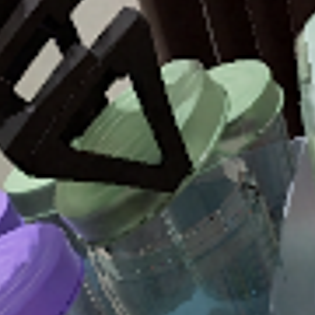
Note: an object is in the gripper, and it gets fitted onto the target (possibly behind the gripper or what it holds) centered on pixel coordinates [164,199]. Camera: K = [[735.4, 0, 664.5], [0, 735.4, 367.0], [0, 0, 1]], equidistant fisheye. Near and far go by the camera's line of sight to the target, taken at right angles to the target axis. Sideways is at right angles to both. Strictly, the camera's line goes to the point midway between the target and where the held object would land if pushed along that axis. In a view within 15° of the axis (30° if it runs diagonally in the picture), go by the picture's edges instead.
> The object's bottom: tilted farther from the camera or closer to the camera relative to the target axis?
Farther
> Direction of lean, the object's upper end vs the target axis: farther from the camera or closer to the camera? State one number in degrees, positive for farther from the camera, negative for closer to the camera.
-5
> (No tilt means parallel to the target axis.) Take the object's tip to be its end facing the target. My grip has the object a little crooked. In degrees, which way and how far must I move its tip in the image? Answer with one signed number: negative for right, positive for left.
19°
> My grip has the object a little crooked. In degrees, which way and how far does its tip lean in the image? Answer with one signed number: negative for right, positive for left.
-19°
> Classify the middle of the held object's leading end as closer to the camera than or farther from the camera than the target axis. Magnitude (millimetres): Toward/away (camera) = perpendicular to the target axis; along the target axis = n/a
Hard to tell from this view: probably between 3 mm closer and 14 mm farther. I'd look again from closer, or from another side.
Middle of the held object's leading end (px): [148, 159]
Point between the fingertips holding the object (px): [142, 153]
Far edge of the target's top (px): [152, 168]
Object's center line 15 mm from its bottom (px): [129, 139]
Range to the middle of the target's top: 37.7 cm
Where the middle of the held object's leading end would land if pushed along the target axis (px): [163, 198]
